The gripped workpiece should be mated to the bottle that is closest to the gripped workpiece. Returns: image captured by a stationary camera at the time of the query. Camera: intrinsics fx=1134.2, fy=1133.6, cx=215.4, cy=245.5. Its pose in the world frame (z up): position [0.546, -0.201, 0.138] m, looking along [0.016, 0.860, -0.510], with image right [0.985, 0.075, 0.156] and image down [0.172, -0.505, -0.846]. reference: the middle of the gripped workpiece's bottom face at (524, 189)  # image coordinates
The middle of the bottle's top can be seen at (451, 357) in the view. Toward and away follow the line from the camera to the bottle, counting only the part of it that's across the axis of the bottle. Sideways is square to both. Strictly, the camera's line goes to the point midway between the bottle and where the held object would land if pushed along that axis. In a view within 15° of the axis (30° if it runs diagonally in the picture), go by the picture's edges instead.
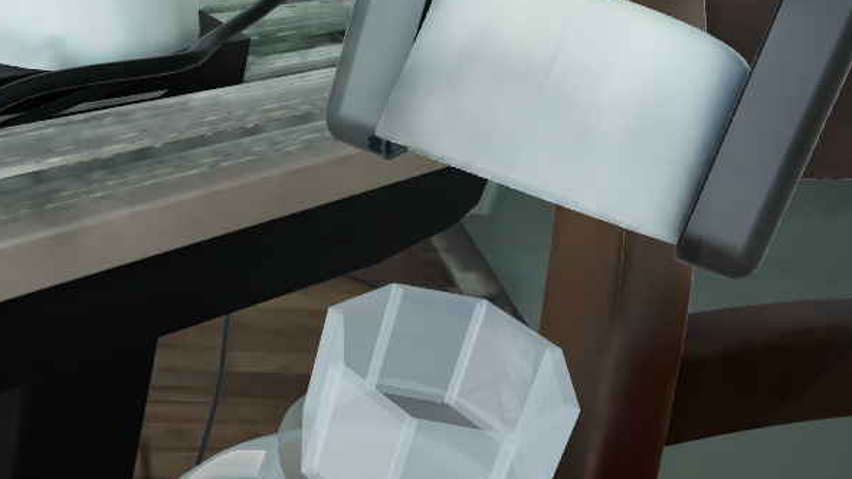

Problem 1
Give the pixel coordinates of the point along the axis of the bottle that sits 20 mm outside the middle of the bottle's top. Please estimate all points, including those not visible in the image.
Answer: (513, 168)
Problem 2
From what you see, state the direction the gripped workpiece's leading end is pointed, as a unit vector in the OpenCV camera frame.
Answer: [-0.34, 0.93, 0.12]
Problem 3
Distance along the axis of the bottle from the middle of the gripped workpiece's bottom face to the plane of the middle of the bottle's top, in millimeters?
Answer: 14.2 mm
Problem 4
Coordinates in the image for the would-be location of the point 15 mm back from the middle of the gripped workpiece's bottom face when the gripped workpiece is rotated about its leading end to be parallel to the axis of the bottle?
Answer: (575, 39)
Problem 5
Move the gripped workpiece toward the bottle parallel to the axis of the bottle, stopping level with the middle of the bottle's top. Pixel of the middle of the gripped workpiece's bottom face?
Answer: (482, 313)
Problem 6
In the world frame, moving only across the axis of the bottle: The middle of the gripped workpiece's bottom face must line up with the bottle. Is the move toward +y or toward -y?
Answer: -y
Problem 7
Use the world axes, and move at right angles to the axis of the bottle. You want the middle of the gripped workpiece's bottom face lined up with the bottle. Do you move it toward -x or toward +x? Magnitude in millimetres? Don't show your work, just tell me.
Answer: -x, 4.1 mm
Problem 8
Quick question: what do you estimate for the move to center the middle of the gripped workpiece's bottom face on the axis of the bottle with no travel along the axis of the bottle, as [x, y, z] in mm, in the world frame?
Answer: [-4.1, -8.5, 0.0]
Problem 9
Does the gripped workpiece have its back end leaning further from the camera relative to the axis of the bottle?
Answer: yes
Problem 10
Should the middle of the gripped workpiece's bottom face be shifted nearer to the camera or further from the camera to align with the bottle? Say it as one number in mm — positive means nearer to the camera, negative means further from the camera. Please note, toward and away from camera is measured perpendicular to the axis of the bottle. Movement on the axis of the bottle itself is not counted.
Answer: 9.3
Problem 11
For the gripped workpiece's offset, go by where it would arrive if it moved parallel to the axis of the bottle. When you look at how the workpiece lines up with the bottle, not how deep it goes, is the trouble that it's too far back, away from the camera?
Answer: Yes
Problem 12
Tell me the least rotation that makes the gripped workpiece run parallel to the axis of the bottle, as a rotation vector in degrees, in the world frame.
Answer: [23, -10, 0]
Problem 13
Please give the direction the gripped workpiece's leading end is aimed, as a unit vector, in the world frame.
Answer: [-0.17, -0.39, -0.90]
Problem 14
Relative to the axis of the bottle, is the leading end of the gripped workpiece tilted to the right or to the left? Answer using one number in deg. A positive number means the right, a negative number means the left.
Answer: -3
